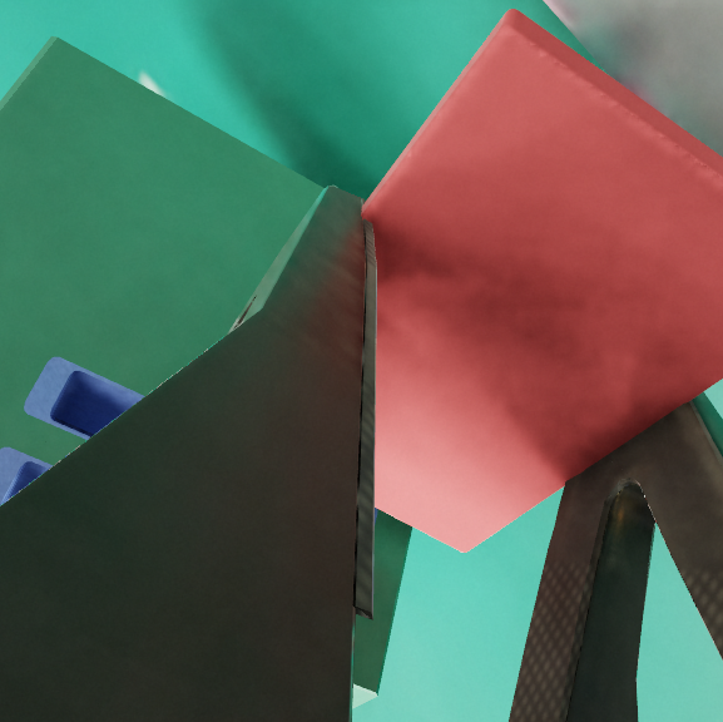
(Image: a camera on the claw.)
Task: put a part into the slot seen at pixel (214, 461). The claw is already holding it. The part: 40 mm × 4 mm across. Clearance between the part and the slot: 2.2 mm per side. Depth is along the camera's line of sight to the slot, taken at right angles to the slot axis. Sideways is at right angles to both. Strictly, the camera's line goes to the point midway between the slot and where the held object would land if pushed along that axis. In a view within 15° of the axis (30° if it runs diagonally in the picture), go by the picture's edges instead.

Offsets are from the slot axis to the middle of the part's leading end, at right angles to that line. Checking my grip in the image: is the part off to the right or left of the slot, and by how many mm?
Right, 14.6 mm
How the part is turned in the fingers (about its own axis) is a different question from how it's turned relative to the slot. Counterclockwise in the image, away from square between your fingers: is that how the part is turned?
No
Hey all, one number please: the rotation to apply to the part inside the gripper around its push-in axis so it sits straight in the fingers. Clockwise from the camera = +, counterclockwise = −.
-5°
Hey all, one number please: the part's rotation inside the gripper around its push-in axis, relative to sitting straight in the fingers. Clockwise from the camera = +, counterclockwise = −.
5°
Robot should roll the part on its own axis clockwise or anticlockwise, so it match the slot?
anticlockwise
